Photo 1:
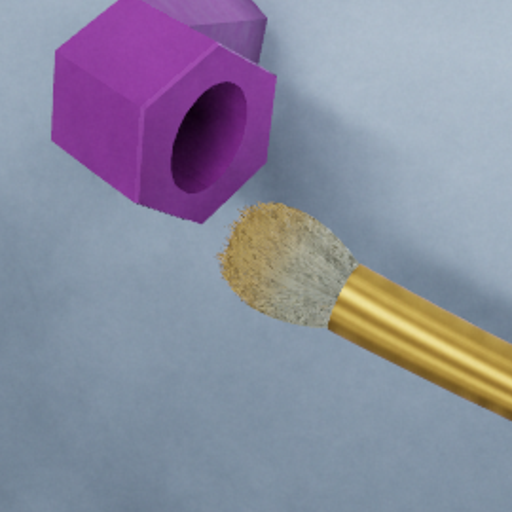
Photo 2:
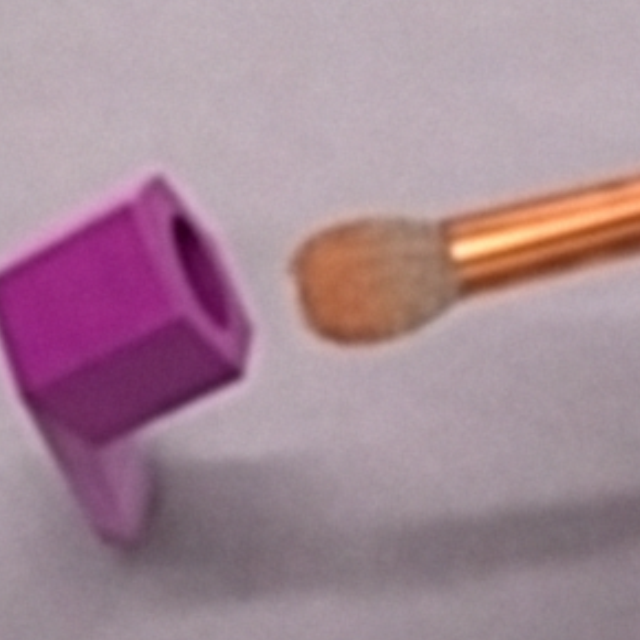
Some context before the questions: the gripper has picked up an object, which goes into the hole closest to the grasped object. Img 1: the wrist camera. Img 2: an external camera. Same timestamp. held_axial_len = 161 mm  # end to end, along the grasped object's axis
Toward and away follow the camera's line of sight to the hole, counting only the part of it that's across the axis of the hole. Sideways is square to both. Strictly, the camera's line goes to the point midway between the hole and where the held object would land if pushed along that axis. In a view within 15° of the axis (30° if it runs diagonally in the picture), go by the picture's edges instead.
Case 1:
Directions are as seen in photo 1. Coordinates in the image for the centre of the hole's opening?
[209, 138]
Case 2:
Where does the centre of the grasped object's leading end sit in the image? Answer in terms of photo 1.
[228, 229]
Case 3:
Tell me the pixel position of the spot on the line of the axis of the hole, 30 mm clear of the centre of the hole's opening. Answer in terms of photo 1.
[404, 252]
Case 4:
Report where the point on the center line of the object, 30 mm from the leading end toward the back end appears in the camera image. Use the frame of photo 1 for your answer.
[463, 357]
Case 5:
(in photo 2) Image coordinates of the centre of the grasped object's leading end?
[288, 297]
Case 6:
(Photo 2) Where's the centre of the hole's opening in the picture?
[201, 271]
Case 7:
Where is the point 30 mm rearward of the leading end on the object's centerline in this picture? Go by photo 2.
[595, 224]
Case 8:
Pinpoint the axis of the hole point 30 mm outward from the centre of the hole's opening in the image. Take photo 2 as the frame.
[473, 130]
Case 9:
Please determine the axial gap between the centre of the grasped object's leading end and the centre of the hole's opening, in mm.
7.9 mm
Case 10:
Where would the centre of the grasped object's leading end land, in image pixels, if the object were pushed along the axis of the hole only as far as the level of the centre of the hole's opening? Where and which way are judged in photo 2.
[216, 333]
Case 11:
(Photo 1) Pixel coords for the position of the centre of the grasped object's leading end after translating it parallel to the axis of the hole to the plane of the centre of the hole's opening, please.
[183, 199]
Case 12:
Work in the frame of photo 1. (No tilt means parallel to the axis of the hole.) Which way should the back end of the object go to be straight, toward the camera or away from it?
Toward the camera, by 19°.
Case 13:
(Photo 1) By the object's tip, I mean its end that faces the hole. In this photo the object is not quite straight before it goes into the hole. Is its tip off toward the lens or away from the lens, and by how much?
Toward the lens, 19°
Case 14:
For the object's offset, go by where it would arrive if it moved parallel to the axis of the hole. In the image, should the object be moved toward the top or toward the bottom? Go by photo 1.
Top
